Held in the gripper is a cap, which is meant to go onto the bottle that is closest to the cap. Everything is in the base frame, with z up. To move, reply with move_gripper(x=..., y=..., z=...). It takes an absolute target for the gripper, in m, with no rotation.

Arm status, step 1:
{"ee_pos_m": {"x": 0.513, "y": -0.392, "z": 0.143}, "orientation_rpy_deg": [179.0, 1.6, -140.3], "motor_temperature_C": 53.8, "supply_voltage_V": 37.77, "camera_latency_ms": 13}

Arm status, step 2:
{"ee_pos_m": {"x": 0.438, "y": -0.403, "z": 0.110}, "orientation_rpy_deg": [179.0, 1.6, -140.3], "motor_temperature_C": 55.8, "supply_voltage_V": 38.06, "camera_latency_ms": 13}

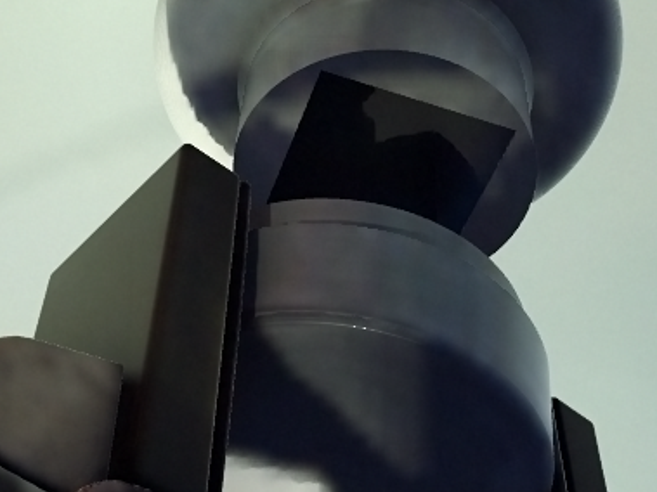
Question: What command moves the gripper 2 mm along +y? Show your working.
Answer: Now at {"x": 0.438, "y": -0.403, "z": 0.110}
Move by {"x": 0.000, "y": 0.002, "z": 0.000}
x: 0.438 + 0.000 = 0.438
y: -0.403 + 0.002 = -0.401
z: 0.110 + 0.000 = 0.110
Answer: move_gripper(x=0.438, y=-0.401, z=0.110)

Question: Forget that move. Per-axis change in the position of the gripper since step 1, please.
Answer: {"x": -0.075, "y": -0.011, "z": -0.033}

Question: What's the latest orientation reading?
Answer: [179.0, 1.6, -140.3]
